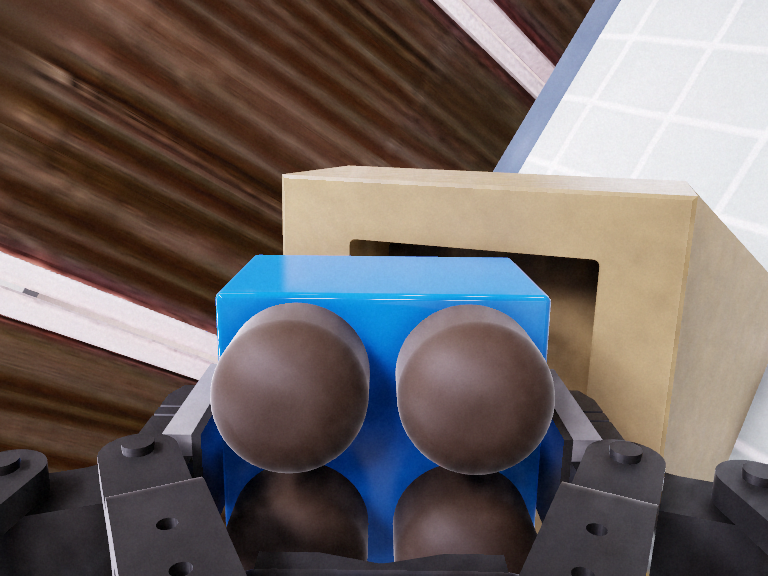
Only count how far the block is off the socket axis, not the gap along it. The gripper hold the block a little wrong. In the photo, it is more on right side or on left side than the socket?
Left side
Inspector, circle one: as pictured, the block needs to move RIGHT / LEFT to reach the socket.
Right
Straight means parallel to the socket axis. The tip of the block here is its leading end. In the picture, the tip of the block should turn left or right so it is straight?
right
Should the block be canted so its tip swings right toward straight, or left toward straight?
Right
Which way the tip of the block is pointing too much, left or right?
It points too much to the left.
